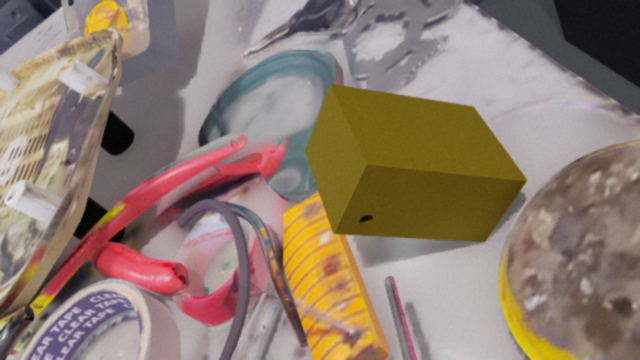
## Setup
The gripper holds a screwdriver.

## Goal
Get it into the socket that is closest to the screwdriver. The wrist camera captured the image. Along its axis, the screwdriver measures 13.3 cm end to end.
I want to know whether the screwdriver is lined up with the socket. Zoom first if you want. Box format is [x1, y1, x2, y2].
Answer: [300, 140, 520, 360]
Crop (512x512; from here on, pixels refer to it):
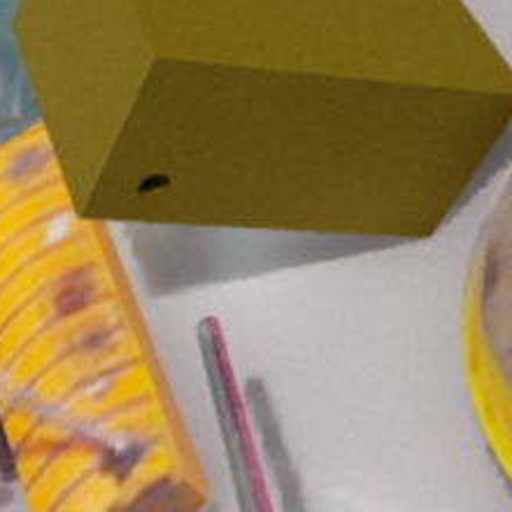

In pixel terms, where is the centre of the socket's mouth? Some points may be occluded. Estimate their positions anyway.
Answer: x=154, y=186

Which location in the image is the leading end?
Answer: x=206, y=325

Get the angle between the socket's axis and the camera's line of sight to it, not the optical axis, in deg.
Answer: 49°

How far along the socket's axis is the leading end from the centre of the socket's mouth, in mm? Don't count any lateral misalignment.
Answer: 22.6 mm

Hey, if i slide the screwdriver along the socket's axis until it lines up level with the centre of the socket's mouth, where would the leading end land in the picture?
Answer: x=162, y=217

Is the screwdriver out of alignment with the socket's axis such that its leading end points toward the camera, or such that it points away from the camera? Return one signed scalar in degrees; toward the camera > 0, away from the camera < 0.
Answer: -16

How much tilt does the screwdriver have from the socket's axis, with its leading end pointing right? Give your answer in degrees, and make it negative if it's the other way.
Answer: 3

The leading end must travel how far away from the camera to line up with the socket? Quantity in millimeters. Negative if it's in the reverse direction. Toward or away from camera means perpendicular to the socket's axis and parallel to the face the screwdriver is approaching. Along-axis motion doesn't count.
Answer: -8.0

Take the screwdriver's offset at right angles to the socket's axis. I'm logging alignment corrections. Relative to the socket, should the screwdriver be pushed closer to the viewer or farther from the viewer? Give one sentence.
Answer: It should be pushed closer to the viewer.
